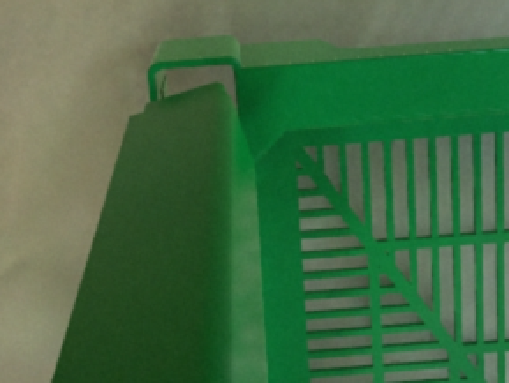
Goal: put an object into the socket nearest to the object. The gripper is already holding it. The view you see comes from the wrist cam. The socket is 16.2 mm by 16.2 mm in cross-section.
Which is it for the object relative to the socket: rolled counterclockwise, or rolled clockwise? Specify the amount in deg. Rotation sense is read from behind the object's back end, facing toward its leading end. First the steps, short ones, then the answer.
Across its leading end, its midline runs from (159, 138) to (234, 115)
Matched to the socket, that would run from (157, 130) to (236, 124)
So it's rolled about 14° counterclockwise
=> Counterclockwise, 14°
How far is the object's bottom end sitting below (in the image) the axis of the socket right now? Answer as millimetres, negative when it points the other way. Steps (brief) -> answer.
Leading end at (196, 127), socket at (197, 105)
Gap along the axis ≈ 7.2 mm
Pushed straight in, it lands at (197, 118)
Its miss has a component of 12.4 px down in the image
Scale that way ≈ 4.78 px/mm
Offset = 12.4 / 4.78 = 2.6 mm
=> 2.6
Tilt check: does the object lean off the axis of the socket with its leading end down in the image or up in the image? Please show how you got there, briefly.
Leading end at (196, 127)
50 mm back along its center line: (186, 238)
If it were straight, that would be at (187, 214)
The difference has a component of 24.1 px down in the image
At about 6.3 px/mm, that's 24.1 / 6.3 = 3.8 mm
Its back end leans asin(3.8 / 50) = 4° that way, so its leading end points up in the image
=> Up
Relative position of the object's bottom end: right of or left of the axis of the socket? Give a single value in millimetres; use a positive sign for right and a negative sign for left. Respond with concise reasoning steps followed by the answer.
Leading end at (196, 127), socket at (197, 105)
Gap along the axis ≈ 7.2 mm
Pushed straight in, it lands at (197, 118)
Its miss has a component of 0.2 px right
Scale that way ≈ 4.92 px/mm
Offset = 0.2 / 4.92 = 0.0 mm
=> 0.0
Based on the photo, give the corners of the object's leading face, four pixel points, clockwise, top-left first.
(146, 102), (222, 79), (246, 151), (172, 173)
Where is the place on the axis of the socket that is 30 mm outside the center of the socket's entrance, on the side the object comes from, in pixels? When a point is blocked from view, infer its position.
(192, 146)
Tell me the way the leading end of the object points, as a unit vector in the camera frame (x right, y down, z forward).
[-0.01, -0.33, 0.95]
